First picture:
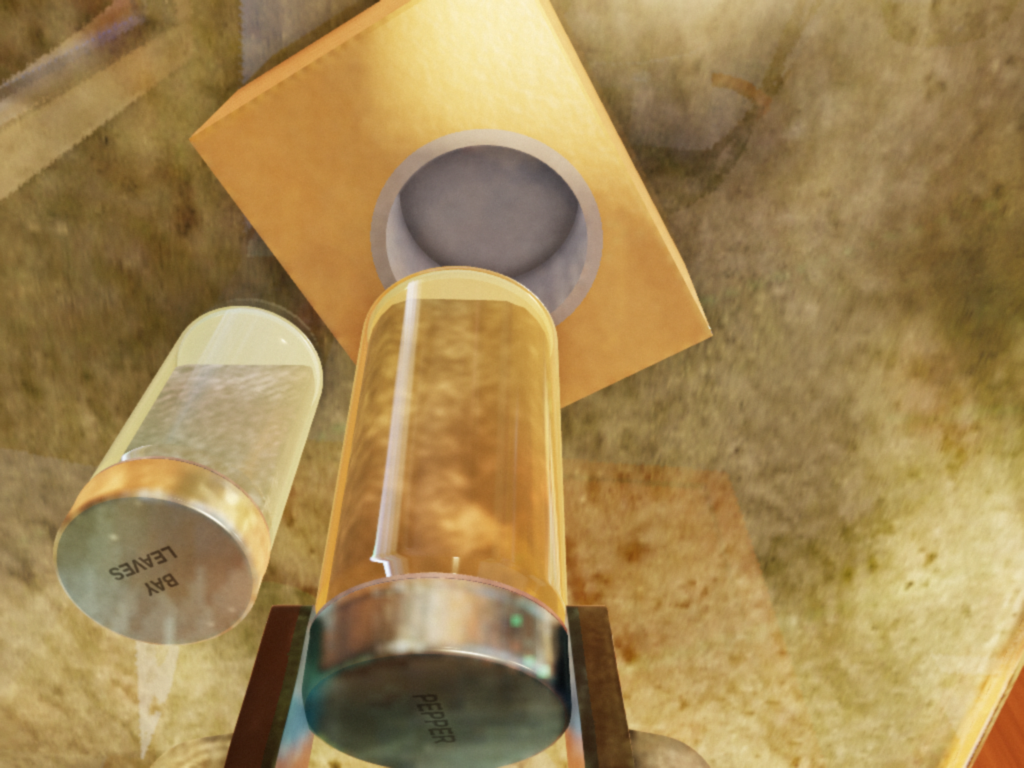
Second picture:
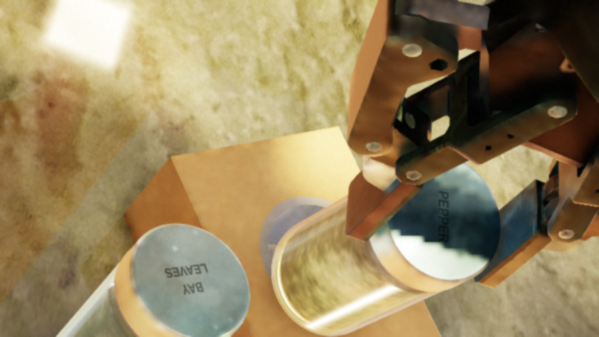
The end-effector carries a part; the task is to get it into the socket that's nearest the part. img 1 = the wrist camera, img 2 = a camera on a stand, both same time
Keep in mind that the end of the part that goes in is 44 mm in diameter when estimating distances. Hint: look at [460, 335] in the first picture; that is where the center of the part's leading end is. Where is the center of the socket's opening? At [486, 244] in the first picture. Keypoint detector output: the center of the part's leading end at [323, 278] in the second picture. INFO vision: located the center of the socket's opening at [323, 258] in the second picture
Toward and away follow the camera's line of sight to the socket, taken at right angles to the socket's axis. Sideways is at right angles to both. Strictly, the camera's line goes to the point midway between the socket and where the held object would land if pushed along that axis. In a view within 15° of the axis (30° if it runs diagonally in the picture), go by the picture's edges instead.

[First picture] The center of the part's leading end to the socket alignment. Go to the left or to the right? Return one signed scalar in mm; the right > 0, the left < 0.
4.3
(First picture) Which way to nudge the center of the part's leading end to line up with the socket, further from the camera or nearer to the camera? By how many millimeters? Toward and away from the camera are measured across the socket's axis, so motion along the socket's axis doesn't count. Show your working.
The first picture: leading end at [460, 335], socket at [486, 244]
The second picture: leading end at [323, 278], socket at [323, 258]
Let g be the gap along the axis, d the offset away from the first picture's camera, and s the offset to the right in the first picture
s ≈ -4.3 mm
In the first picture it looks 20.9 mm out along the axis: 0.37 g + 0.93 d + 0.02 s = 20.9
In the second picture it looks -5.2 mm out along the axis: 0.66 g - 0.65 d + 0.38 s = -5.2
Solving: g = 12.1 mm, d = 17.8 mm
Answer: 17.8 mm nearer
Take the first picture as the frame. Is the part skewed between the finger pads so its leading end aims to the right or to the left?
Right
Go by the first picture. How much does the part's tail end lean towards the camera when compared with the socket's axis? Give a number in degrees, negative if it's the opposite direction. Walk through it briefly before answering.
Leading end at [460, 335]
50 mm back along its center line: [449, 512]
If it were straight, that would be at [448, 460]
The difference has a component of 57.2 px further from the camera
At about 4.31 px/mm, that's 57.2 / 4.31 = 13.3 mm
Its tail end leans asin(13.3 / 50) = 15° that way, so its leading end points nearer to the camera
Answer: -15
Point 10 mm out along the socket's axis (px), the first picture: [485, 261]
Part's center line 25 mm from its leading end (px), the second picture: [353, 263]
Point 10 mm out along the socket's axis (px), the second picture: [335, 246]
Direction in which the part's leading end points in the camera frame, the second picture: [-0.42, 0.27, 0.87]
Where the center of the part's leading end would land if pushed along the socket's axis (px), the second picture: [307, 293]
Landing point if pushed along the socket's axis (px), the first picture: [463, 312]
